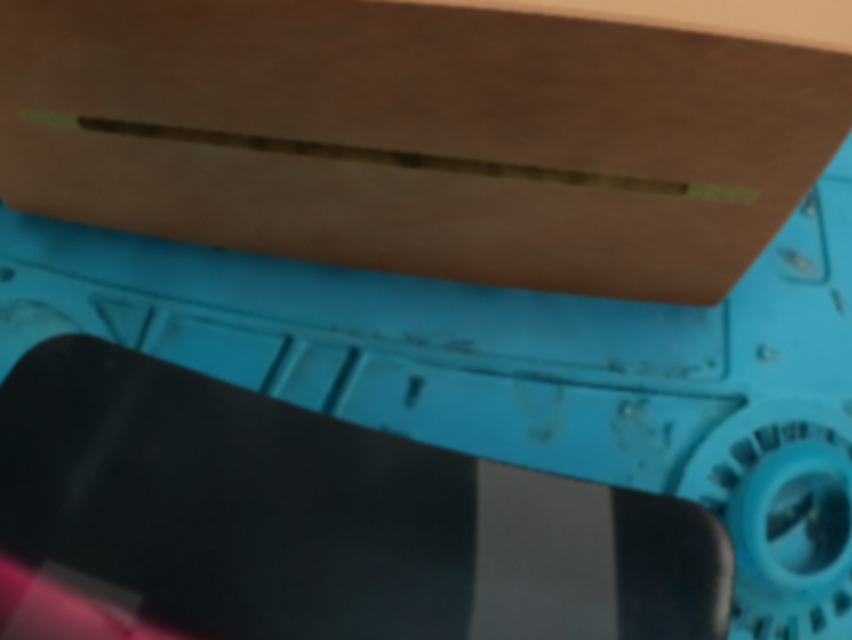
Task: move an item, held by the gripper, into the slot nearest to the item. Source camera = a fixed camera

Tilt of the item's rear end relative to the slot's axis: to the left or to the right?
left

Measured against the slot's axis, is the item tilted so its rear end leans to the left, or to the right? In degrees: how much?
7° left

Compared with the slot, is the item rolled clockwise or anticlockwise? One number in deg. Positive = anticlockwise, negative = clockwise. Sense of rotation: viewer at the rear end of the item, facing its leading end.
-1

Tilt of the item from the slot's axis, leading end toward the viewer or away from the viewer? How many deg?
12° away

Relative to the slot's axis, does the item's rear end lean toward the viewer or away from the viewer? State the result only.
toward

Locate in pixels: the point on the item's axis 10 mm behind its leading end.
(346, 514)

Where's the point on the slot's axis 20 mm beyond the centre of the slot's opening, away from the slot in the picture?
(337, 301)

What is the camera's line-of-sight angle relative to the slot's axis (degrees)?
55

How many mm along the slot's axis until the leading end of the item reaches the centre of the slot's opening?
33 mm

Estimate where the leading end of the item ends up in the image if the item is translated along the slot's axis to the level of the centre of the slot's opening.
(423, 166)
